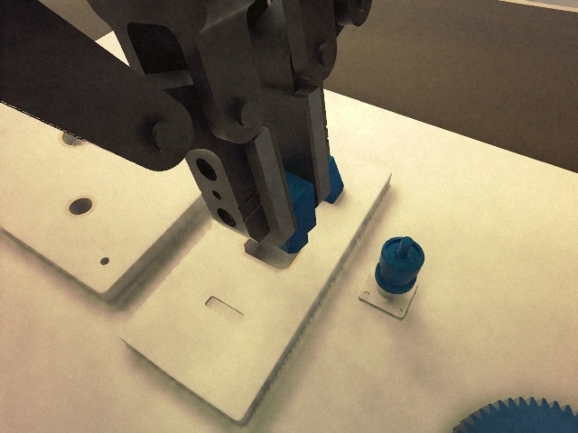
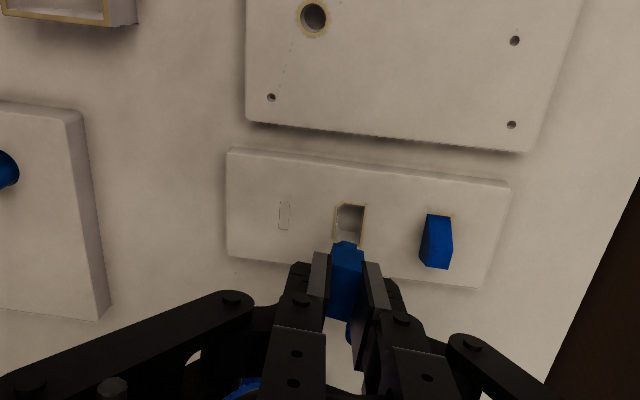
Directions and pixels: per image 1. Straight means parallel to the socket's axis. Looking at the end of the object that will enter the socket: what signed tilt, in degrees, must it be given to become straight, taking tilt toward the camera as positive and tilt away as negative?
-6°
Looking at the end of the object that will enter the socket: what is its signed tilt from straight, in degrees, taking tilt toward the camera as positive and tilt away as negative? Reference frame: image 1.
6°
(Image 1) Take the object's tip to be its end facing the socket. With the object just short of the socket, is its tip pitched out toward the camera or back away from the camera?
Out toward the camera
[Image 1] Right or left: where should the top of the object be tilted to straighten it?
right
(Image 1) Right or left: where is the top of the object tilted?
left
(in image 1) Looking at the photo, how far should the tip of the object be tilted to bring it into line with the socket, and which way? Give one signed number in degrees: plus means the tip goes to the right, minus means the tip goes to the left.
-4°
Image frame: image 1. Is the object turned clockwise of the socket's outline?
Yes.
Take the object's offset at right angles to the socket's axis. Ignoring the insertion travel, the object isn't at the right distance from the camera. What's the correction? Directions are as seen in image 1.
Move it farther from the camera.
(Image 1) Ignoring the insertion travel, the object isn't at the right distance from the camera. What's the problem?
It's too close to the camera.
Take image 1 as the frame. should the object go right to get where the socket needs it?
no
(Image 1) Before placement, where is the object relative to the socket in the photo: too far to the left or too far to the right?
It's too far to the right.
